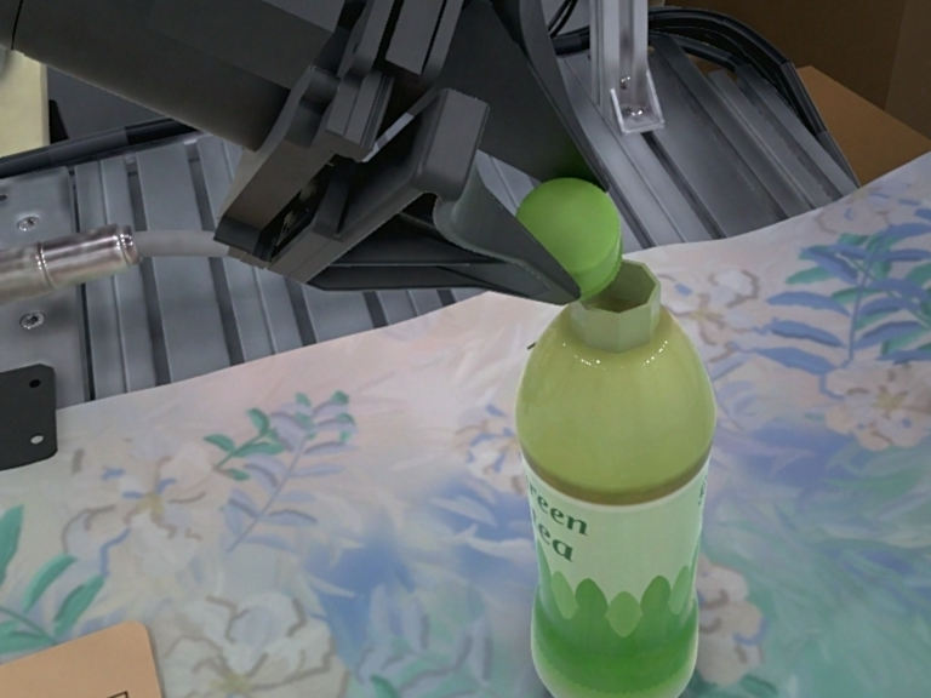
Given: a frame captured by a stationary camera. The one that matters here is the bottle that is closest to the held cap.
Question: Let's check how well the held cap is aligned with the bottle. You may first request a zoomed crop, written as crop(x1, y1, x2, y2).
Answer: crop(390, 80, 730, 420)
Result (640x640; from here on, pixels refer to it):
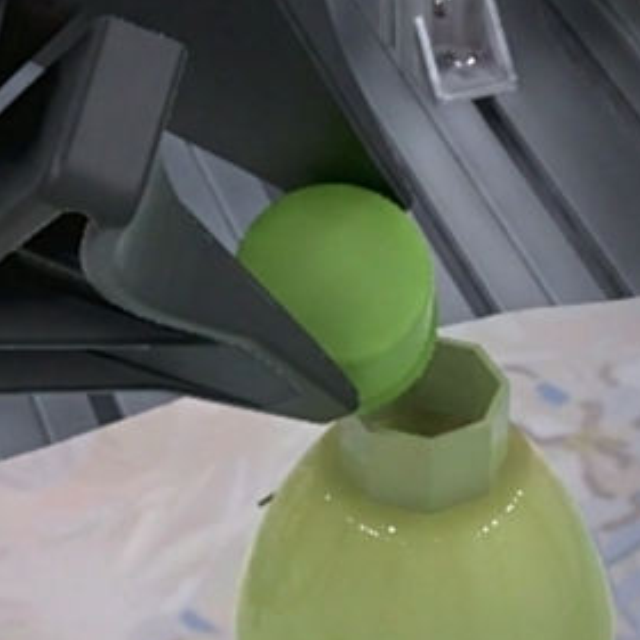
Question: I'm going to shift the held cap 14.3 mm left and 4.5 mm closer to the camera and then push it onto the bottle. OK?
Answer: Not yet. That move goes the wrong way. Tilt the held cap's top 28 degrees farther from the camera, pivoting on its leading end. Shift the held cap 14.3 mm right and 4.5 mm closer to the camera. Then push it straight on.
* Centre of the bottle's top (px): [424, 387]
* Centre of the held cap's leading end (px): [331, 319]
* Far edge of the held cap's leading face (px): [332, 221]
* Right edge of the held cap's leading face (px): [438, 318]
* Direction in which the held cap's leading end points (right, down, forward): [0.08, 0.29, 0.95]
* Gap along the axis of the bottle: 10.5 mm
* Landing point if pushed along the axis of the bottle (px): [333, 369]
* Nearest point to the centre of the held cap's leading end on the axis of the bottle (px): [424, 337]
